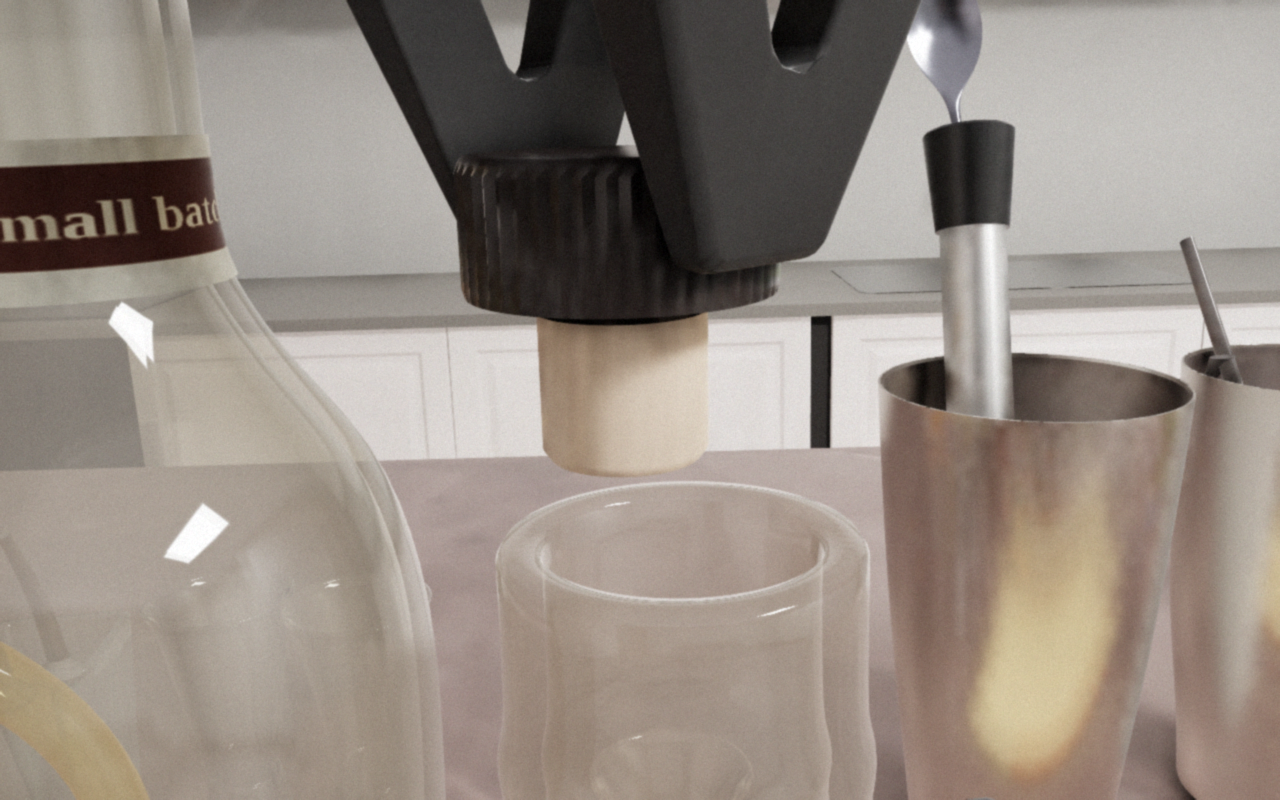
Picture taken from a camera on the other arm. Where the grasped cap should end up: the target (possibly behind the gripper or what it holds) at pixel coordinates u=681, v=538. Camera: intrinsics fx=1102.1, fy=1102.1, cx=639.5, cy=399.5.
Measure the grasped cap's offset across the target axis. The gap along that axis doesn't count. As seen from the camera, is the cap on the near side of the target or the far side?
far

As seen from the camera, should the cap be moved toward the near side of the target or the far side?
near

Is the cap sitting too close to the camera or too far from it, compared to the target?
Too far

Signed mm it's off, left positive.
4.5 mm

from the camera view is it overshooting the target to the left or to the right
to the left
